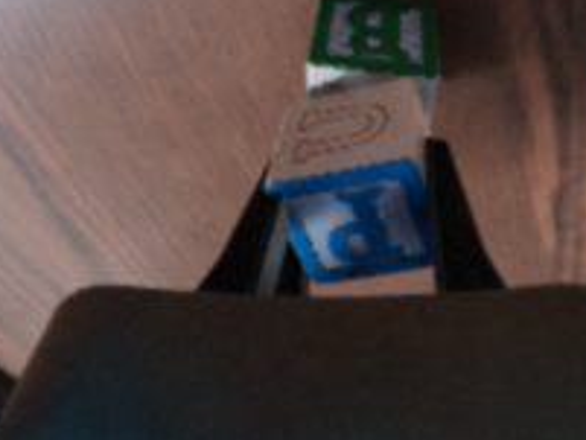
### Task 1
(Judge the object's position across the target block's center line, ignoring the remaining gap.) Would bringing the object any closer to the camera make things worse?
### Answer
No
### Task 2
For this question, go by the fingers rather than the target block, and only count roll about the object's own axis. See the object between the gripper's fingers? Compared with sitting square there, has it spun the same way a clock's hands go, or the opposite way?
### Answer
It has spun the opposite way to a clock's hands, by 11°.
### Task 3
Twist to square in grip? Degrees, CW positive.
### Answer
+11°
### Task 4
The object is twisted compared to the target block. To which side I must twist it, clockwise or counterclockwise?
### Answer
Clockwise
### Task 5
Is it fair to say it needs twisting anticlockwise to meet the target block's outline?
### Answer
No
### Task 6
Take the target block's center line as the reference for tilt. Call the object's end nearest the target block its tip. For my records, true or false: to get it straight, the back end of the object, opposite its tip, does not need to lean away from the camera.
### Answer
False
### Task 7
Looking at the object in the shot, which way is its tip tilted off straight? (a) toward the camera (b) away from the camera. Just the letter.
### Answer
b
